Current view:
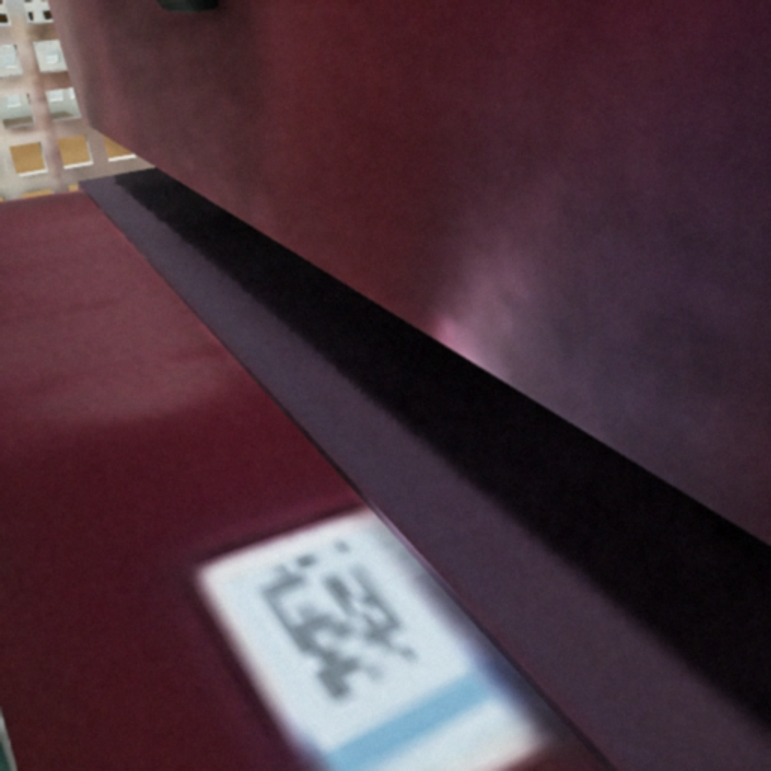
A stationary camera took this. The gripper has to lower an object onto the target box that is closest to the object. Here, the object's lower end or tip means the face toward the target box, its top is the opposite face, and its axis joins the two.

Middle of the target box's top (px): (382, 310)
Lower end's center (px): (415, 178)
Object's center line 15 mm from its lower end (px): (405, 79)
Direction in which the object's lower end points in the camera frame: [0.12, 0.85, 0.51]
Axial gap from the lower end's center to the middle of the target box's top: 23.5 mm
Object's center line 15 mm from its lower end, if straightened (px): (418, 78)
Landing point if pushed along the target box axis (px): (412, 315)
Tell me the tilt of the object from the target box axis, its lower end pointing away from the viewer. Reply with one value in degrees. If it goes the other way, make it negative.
1
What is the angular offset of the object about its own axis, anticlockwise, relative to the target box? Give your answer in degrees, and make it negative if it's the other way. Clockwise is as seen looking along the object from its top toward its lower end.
1
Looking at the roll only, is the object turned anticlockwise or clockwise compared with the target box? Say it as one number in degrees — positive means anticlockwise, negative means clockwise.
1
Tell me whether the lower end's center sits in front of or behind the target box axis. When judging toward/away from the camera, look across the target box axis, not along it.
In front
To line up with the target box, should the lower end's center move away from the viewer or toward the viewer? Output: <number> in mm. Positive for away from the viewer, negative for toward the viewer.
1.9
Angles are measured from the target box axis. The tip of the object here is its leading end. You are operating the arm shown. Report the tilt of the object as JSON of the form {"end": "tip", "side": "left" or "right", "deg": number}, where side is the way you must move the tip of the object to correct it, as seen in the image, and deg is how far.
{"end": "tip", "side": "left", "deg": 7}
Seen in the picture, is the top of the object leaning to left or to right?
left
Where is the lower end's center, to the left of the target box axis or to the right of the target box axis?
Right
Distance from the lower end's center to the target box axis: 5.4 mm
